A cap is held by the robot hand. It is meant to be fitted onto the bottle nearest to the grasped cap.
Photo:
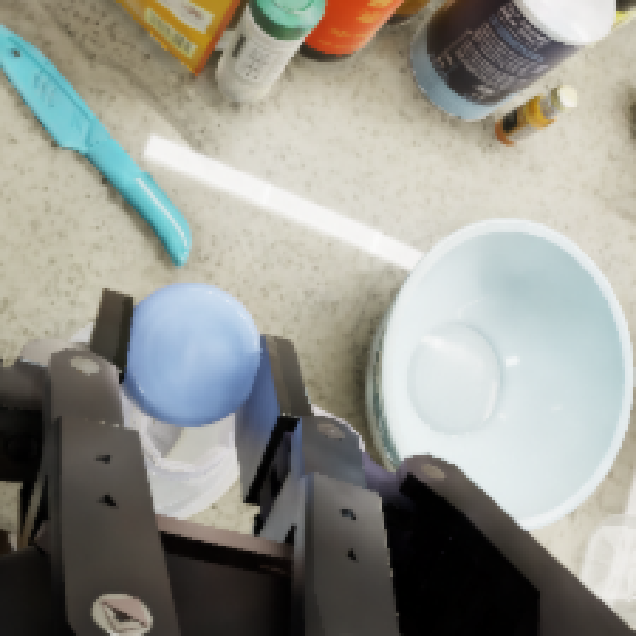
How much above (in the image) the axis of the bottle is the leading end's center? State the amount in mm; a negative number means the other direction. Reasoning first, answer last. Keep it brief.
Leading end at x=182, y=356, bottle at x=190, y=423
Gap along the axis ≈ 22.1 mm
Pushed straight on, it lands at x=167, y=361
Its miss has a component of 62.4 px up in the image
Scale that way ≈ 3.82 px/mm
Offset = 62.4 / 3.82 = 16.3 mm
Answer: 16.3
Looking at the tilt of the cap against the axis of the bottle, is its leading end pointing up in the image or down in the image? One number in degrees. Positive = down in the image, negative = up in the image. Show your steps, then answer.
Leading end at x=182, y=356
10 mm back along its center line: x=189, y=354
If it were straight, that would be at x=190, y=353
The difference has a component of 1.1 px down in the image
At about 4.56 px/mm, that's 1.1 / 4.56 = 0.2 mm
Its tail end leans asin(0.2 / 10) = 1° that way, so its leading end points up in the image
Answer: -1
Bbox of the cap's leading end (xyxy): [113, 287, 250, 425]
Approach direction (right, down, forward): [-0.21, 0.21, 0.95]
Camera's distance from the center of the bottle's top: 19.6 cm
